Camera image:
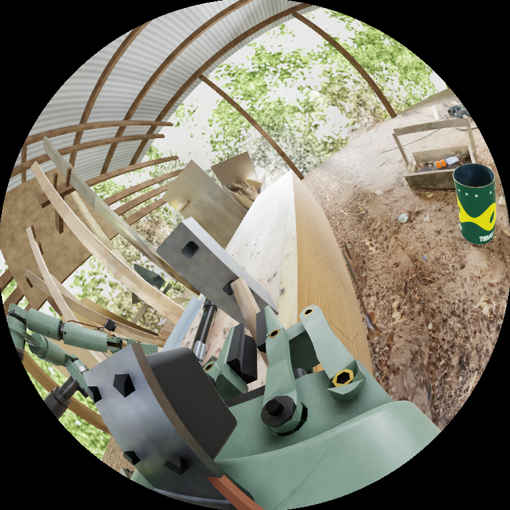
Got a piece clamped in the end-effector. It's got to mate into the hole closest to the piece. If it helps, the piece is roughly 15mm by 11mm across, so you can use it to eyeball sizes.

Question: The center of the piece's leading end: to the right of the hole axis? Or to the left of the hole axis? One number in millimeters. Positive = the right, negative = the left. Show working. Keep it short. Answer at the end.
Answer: Leading end at (238, 283), hole at (231, 287)
Gap along the axis ≈ 3.3 mm
Pushed straight in, it lands at (237, 281)
Its miss has a component of 7.3 px to the right
Scale that way ≈ 0.93 px/mm
Offset = 7.3 / 0.93 = 7.8 mm
Answer: 7.8

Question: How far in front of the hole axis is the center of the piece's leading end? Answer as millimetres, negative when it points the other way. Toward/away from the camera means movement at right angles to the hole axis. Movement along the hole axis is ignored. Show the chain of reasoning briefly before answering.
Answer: Leading end at (238, 283), hole at (231, 287)
Gap along the axis ≈ 3.3 mm
Pushed straight in, it lands at (237, 281)
Its miss has a component of 5.2 px toward the viewer
Scale that way ≈ 0.83 px/mm
Offset = 5.2 / 0.83 = 6.3 mm
Answer: 6.3

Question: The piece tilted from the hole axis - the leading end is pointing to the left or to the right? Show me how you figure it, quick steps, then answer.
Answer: Leading end at (238, 283)
30 mm back along its center line: (247, 304)
If it were straight, that would be at (240, 297)
The difference has a component of 6.3 px to the right
At about 1.08 px/mm, that's 6.3 / 1.08 = 5.8 mm
Its back end leans asin(5.8 / 30) = 11° that way, so its leading end points to the left
Answer: left

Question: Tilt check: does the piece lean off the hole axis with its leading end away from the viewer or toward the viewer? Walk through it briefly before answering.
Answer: Leading end at (238, 283)
30 mm back along its center line: (247, 304)
If it were straight, that would be at (240, 297)
The difference has a component of 9.8 px away from the viewer
At about 0.91 px/mm, that's 9.8 / 0.91 = 10.8 mm
Its back end leans asin(10.8 / 30) = 21° that way, so its leading end points toward the viewer
Answer: toward

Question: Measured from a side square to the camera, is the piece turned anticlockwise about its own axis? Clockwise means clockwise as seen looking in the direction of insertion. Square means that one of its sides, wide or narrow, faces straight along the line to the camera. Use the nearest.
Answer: yes

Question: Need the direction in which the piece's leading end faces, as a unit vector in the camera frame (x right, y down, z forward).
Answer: [-0.37, -0.59, 0.72]

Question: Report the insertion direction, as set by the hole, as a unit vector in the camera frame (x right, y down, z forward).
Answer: [-0.17, -0.29, 0.94]
